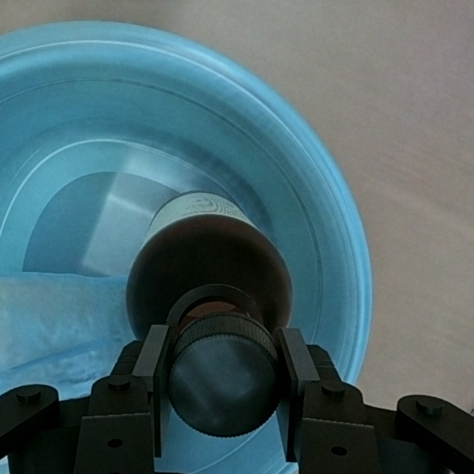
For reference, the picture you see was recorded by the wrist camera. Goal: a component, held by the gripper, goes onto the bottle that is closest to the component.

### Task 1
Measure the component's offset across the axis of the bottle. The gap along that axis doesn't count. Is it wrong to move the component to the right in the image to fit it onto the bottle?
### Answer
Yes

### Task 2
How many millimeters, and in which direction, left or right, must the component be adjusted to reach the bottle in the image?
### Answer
1 mm, left

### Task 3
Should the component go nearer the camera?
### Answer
Yes

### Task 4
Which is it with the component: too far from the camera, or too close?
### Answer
Too far from the camera, 2 mm.

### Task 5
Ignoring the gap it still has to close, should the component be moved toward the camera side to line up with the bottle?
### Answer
Yes

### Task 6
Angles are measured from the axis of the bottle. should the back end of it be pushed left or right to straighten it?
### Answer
right

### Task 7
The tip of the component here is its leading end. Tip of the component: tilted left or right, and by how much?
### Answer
Right by 4°

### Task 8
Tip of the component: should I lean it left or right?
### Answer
Left.
